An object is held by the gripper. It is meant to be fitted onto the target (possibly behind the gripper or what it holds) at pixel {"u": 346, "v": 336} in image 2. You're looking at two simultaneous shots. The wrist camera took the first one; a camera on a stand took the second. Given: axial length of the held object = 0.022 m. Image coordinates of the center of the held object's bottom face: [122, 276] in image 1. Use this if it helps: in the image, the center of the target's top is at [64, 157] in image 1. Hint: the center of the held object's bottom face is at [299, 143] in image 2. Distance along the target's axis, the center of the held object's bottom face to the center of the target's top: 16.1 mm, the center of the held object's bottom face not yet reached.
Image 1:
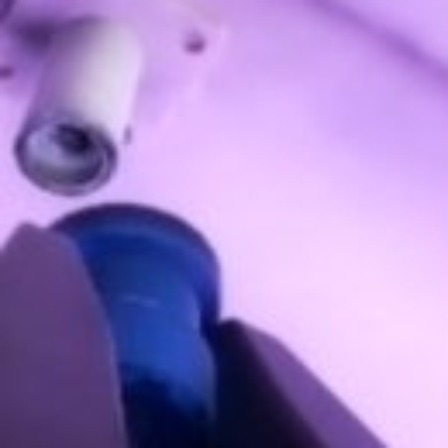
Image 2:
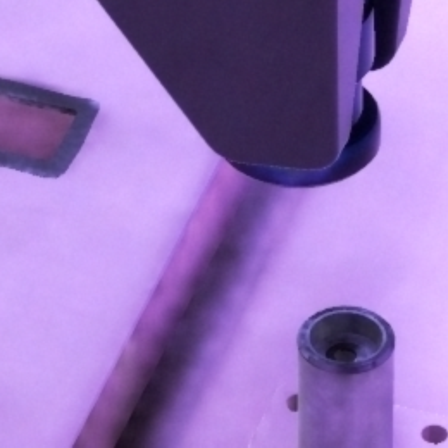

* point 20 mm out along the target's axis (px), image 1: [11, 333]
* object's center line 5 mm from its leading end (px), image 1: [118, 327]
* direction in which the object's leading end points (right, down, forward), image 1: [0.00, -0.51, 0.86]
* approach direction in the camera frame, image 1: [0.09, -0.50, 0.86]
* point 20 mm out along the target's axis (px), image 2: [347, 158]
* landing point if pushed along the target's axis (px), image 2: [299, 286]
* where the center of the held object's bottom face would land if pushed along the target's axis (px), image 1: [153, 138]
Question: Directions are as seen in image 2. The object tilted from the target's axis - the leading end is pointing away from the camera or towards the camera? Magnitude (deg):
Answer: towards, 5.5°
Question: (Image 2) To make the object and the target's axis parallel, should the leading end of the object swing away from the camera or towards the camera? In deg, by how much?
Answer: away, 5.5°
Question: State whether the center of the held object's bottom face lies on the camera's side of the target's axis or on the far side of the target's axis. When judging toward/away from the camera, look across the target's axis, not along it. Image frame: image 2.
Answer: far side
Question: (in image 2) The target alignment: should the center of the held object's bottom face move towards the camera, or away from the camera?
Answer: towards
